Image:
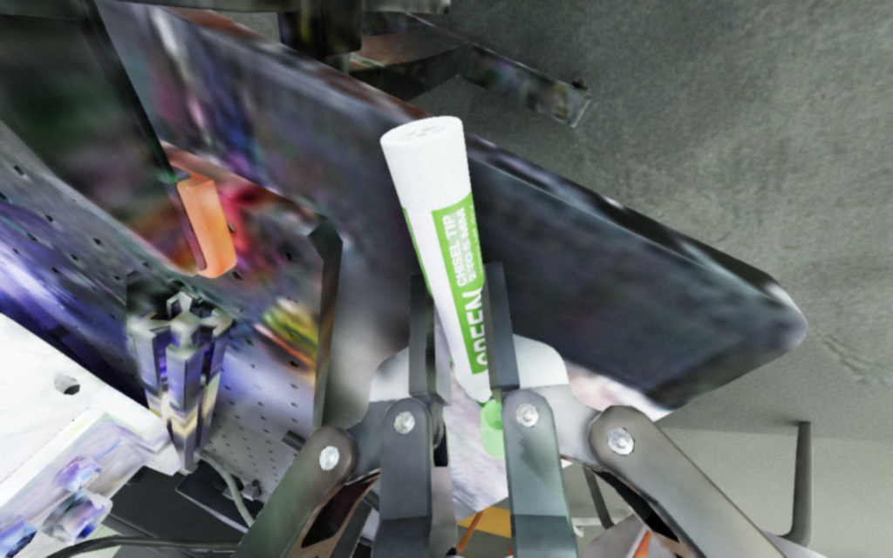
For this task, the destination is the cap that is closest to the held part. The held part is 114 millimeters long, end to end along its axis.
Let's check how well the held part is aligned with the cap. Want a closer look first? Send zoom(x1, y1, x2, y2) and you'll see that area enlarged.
zoom(430, 330, 540, 440)
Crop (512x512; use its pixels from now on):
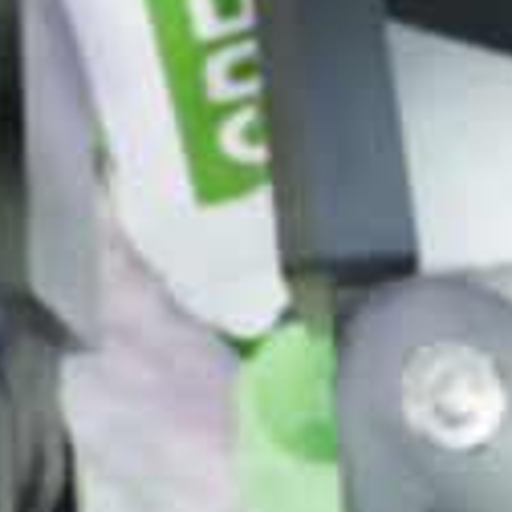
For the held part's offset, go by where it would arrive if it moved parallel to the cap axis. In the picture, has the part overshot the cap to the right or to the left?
It has overshot to the left.
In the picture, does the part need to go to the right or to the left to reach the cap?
It needs to go to the right.
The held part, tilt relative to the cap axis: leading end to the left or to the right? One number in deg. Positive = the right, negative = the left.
4
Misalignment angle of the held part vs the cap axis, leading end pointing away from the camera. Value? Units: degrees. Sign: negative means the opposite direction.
2
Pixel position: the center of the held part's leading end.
[247, 338]
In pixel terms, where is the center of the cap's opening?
[322, 396]
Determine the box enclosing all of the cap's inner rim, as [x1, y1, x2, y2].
[253, 334, 393, 463]
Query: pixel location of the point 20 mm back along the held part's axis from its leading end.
[218, 215]
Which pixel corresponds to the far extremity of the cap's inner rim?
[317, 334]
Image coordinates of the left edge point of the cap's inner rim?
[253, 398]
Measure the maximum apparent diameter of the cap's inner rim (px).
141
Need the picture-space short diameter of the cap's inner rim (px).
127
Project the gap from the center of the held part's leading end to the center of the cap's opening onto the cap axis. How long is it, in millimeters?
10.0 mm
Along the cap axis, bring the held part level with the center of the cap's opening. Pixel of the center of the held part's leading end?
[252, 394]
